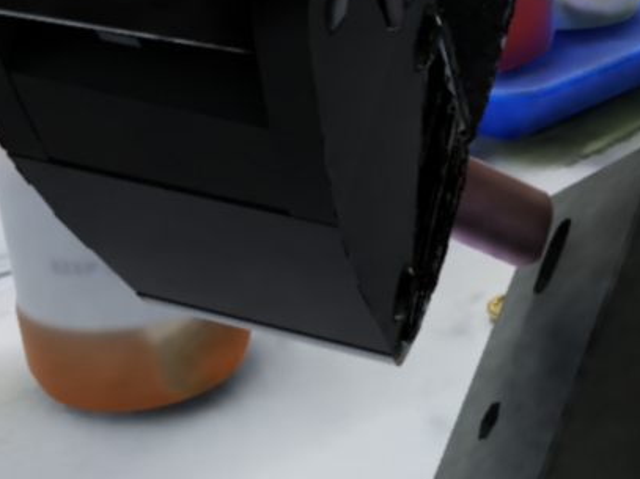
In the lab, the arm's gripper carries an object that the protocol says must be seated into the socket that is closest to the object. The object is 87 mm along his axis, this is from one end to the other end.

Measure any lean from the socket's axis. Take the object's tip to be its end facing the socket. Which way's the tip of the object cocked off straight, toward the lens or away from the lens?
Away
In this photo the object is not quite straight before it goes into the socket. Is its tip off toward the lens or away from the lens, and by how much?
Away from the lens, 9°
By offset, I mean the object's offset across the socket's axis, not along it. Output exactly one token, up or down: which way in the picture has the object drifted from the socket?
up
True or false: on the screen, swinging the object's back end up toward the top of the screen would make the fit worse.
False
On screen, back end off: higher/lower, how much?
Lower, 3°
